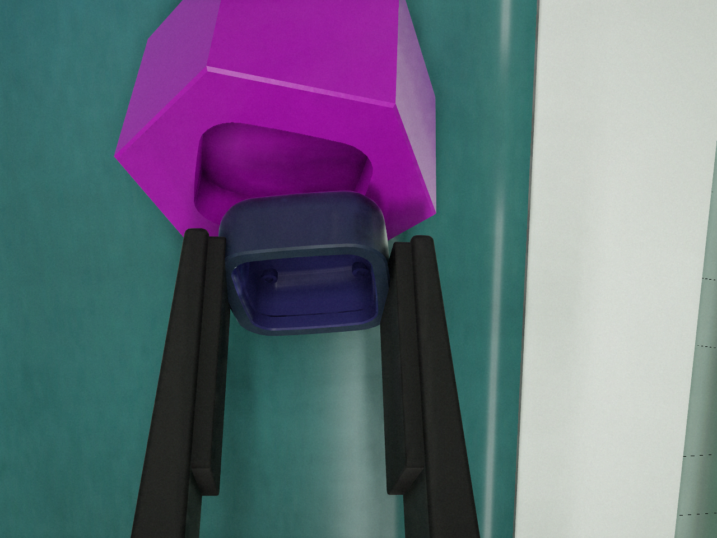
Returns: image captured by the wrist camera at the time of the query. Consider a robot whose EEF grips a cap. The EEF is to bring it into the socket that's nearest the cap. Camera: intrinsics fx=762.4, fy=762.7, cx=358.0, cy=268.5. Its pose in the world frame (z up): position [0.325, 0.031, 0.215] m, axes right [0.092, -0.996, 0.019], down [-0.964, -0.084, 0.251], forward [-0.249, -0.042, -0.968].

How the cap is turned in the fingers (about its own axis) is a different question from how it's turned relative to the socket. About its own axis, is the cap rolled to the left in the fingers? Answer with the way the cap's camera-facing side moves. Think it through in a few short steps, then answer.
Across its leading end, its midline runs from (242, 235) to (375, 223)
Square in the fingers, that would run from (240, 227) to (375, 231)
So it's rolled about 11° to the left
Answer: Yes

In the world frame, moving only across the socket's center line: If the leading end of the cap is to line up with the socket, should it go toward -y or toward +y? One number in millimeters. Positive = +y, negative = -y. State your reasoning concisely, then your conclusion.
Move to the right ≈ -6.4 mm, along [-0.04, -1.00, -0.04]
Move further from the camera ≈ -8.4 mm, along [-0.73, 0.06, -0.68]
y: -6.4 × -1.0 + -8.4 × 0.06 = 5.9 mm
Answer: 5.9

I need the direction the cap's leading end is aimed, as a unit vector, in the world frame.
[0.67, 0.08, -0.74]

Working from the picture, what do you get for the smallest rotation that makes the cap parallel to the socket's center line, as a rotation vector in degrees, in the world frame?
[-3, -1, -3]

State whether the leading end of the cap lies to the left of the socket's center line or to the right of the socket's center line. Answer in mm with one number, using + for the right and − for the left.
6.4

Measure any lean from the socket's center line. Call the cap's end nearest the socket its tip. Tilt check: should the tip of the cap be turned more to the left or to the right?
right

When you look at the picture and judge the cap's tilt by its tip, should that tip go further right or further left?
The tip should go further right.

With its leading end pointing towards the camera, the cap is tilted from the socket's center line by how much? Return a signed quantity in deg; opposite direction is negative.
-1

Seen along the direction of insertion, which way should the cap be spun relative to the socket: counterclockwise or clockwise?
It should be spun clockwise.

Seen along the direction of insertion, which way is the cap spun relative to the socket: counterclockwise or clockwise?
It's spun counterclockwise.

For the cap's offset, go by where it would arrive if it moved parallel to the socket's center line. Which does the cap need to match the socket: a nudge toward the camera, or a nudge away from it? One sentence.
It needs a nudge toward the camera.
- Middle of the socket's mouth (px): (280, 188)
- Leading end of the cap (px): (308, 229)
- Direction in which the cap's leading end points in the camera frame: [-0.03, -0.84, 0.54]
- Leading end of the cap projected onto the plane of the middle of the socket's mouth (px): (309, 217)
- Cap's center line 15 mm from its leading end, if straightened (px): (301, 294)
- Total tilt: 5 deg
